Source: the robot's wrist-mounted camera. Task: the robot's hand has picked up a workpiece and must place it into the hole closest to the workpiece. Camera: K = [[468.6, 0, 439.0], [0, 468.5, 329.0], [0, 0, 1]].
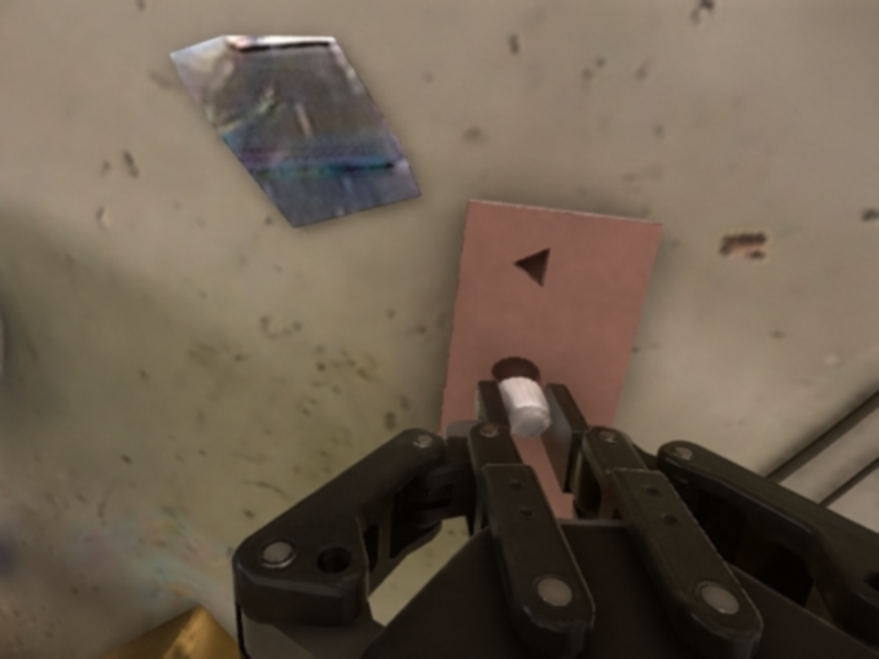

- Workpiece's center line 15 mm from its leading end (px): x=526, y=419
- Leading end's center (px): x=516, y=396
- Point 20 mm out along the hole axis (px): x=517, y=398
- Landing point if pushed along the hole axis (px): x=515, y=376
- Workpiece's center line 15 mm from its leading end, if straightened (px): x=518, y=414
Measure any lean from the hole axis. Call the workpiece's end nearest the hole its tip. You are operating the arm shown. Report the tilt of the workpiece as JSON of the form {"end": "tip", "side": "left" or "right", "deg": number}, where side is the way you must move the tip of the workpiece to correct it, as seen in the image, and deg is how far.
{"end": "tip", "side": "right", "deg": 11}
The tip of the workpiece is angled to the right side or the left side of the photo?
It is angled to the left side.
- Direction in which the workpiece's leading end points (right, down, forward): [-0.07, -0.41, 0.91]
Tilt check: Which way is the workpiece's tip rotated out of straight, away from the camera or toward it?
The tip is rotated 8° toward the camera.
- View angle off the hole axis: 23°
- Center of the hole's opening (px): x=515, y=377
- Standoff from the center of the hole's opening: 18 mm
